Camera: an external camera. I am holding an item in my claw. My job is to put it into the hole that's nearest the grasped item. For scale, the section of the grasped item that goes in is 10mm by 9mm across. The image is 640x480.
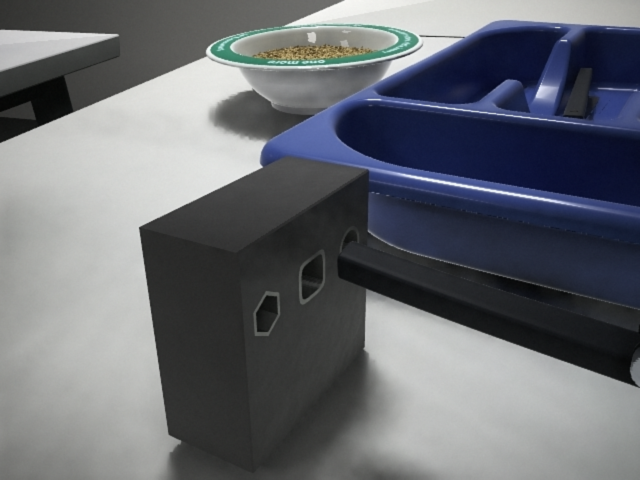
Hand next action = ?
Swing the item's tail end 3.8 degrees up in the image and 3.0 degrees closer to the camera, pivoting on its leading end. Turn it 9.3 degrees clockwise, as seen from its tail end. Move the item 7.0 mm down in the image and 1.2 mm closer to the camera. Then slide it straight in.
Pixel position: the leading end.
[343, 259]
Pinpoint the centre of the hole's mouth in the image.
[312, 276]
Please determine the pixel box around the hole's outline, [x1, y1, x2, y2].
[301, 251, 323, 303]
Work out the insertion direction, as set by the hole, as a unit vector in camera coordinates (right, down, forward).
[-0.87, -0.20, 0.46]
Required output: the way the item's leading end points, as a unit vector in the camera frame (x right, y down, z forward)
[-0.87, -0.27, 0.41]
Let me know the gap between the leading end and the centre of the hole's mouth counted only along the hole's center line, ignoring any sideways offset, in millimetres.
7.6 mm
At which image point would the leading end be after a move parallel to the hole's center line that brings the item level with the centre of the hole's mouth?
[320, 253]
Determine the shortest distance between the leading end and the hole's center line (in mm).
7.1 mm
